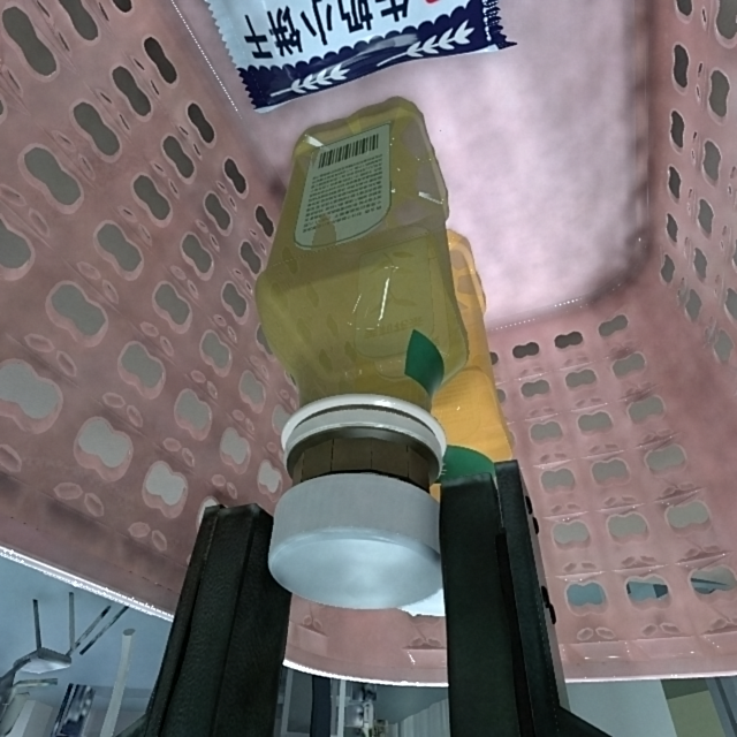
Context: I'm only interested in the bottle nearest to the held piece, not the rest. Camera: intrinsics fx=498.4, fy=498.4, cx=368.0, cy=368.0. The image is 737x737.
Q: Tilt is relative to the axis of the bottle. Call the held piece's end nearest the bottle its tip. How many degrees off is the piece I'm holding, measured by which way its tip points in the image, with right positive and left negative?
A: 2°

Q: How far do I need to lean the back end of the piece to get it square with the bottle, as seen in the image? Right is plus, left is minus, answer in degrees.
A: 2°

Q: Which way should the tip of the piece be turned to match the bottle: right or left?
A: Left

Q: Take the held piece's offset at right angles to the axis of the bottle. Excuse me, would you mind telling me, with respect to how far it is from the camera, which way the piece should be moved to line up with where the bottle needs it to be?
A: Farther from the camera

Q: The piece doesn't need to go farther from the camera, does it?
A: Yes, it does.

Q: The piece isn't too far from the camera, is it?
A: No, it isn't.

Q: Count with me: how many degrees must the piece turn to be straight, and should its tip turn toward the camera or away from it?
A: 5 degrees, toward the camera.
